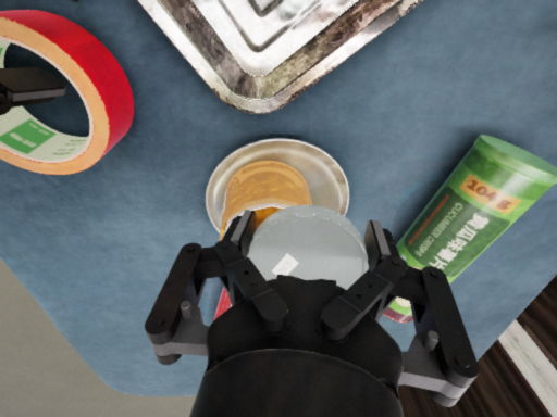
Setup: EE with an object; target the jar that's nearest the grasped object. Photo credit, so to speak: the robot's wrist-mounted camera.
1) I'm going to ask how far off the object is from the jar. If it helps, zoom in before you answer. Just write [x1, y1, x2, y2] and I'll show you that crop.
[200, 40, 460, 300]
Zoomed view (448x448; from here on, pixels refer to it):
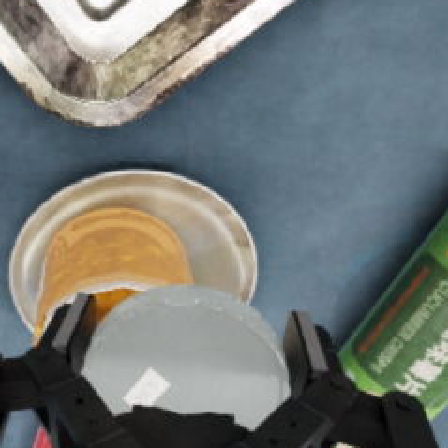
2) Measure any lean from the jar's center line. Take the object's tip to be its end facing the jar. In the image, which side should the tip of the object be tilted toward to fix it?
Left
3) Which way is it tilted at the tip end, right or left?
right
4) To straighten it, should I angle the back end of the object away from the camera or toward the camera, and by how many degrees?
Away from the camera, 15 degrees
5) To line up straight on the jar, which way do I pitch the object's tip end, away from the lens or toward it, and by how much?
Toward the lens, 15°
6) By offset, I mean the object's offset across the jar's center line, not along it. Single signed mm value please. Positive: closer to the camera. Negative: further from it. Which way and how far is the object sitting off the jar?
5.7
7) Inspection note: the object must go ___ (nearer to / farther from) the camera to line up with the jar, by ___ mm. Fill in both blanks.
Farther from, 5.7 mm
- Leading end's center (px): (183, 375)
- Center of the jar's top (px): (120, 350)
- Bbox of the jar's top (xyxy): [40, 286, 201, 402]
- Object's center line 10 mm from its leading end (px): (182, 388)
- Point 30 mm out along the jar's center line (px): (123, 399)
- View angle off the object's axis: 34°
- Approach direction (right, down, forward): [-0.06, -0.61, 0.79]
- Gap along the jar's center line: 25.0 mm
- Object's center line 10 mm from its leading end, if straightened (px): (186, 393)
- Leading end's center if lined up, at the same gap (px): (122, 390)
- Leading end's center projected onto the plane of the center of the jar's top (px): (176, 335)
